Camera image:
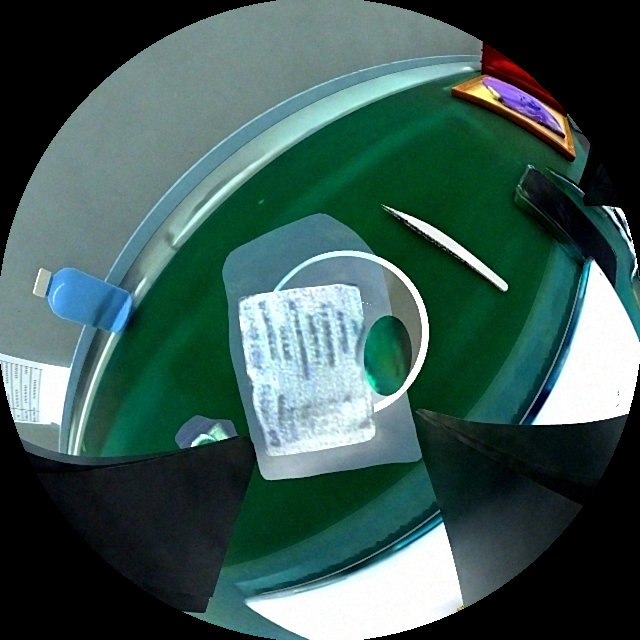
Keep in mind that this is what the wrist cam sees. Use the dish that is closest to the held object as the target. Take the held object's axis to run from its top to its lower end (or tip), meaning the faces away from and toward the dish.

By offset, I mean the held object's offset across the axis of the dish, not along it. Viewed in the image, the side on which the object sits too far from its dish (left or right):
Left
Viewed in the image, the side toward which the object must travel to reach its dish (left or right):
Right
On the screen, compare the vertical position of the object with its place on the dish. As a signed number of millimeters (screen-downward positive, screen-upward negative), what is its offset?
+4.2 mm
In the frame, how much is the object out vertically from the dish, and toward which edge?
4.2 mm, toward the bottom edge
